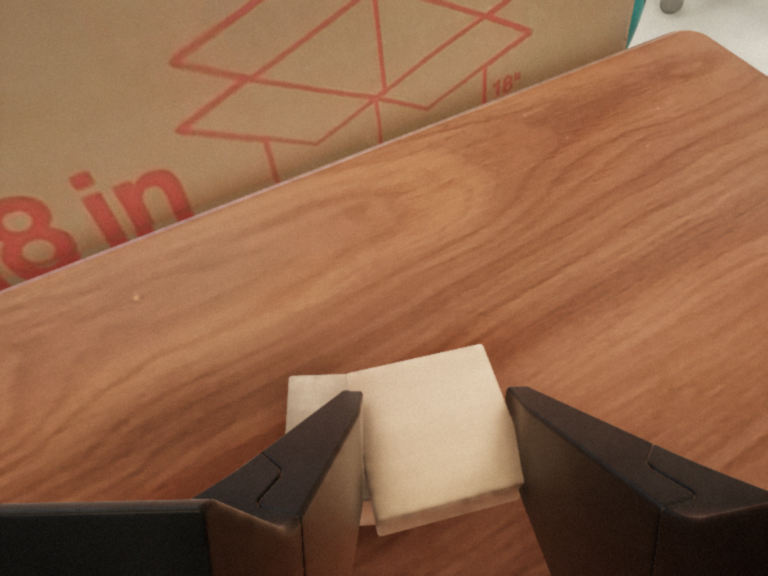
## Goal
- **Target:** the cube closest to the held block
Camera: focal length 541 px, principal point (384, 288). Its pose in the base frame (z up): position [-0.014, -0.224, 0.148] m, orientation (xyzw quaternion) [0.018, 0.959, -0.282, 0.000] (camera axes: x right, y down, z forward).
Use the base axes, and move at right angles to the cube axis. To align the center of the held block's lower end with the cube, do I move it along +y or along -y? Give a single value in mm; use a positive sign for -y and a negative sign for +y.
5.3
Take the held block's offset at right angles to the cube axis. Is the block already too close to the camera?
Yes
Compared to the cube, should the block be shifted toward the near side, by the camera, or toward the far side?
Toward the far side, 4.9 mm.
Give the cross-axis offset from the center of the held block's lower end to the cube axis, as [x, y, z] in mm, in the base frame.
[17.3, -5.3, 0.0]
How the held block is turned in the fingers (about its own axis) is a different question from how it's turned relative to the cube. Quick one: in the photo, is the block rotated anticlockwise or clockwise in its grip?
It's rotated anticlockwise in its grip.
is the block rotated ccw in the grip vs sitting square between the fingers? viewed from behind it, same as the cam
yes
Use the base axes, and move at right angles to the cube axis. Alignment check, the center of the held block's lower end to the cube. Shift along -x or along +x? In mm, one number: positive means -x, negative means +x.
-17.3
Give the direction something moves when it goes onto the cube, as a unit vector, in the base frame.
[0.00, 0.00, -1.00]
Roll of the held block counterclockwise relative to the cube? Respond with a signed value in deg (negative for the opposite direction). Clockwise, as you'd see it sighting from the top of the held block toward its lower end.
12
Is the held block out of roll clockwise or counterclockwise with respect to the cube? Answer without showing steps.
Counterclockwise
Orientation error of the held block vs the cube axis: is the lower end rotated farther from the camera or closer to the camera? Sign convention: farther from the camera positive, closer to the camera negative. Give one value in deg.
-1
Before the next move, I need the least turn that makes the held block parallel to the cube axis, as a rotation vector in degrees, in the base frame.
[-1, 0, 0]
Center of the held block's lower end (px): (429, 449)
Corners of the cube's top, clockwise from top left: (288, 374), (409, 369), (418, 499), (279, 505)
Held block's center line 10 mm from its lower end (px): (432, 433)
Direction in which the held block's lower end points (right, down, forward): [0.01, 0.56, 0.83]
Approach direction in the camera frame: [0.01, 0.54, 0.84]
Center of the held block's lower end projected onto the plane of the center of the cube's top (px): (428, 454)
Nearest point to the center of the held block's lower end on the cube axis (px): (347, 427)
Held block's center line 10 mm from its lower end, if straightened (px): (432, 434)
